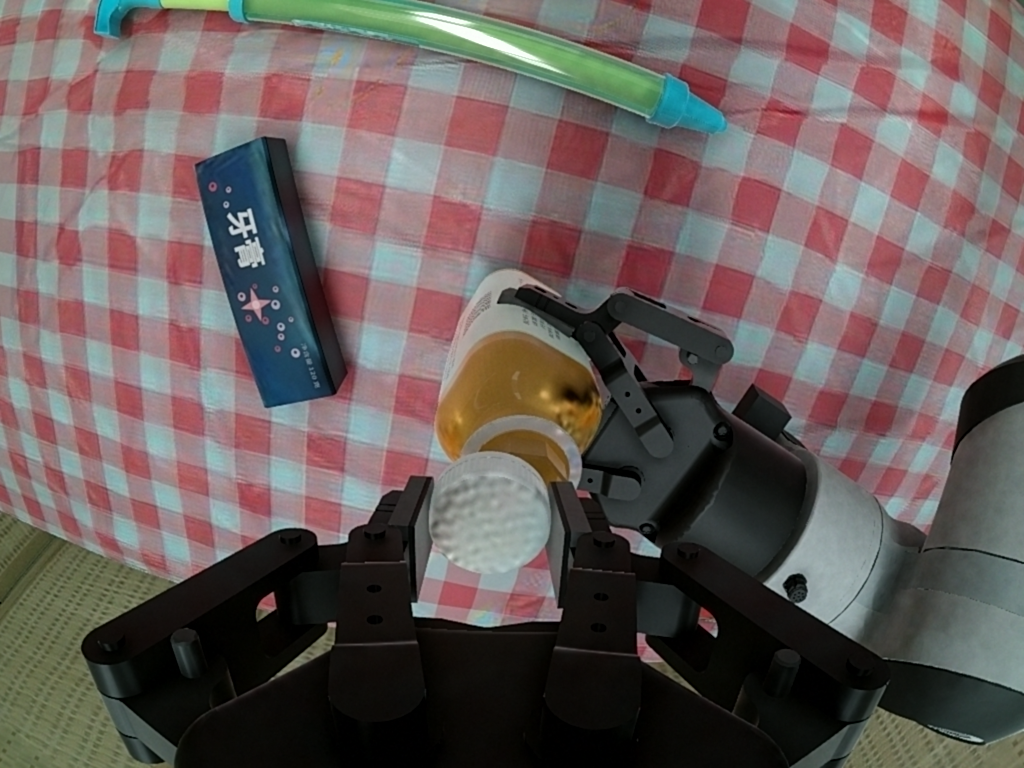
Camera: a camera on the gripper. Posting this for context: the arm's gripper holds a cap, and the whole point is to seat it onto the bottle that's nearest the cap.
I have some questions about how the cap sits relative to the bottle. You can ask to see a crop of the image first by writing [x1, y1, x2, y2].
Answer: [370, 390, 620, 640]
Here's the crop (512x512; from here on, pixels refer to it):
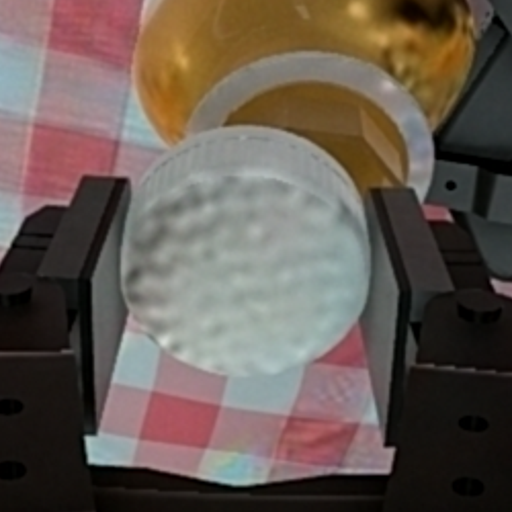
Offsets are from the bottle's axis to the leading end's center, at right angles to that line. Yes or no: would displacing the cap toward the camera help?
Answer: No
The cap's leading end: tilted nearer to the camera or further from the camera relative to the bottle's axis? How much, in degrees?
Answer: 8° further
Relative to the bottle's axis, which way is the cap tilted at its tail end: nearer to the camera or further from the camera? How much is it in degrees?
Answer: 8° nearer
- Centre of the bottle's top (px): (309, 206)
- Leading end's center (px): (246, 233)
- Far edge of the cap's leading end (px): (248, 330)
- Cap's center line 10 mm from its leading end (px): (245, 268)
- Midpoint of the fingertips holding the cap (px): (245, 259)
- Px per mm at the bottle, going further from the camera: 5.1
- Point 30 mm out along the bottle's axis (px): (314, 336)
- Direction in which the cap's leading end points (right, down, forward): [-0.02, -0.30, 0.95]
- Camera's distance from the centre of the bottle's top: 17.2 cm
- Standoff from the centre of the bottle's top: 9.7 mm
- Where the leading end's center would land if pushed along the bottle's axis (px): (247, 195)
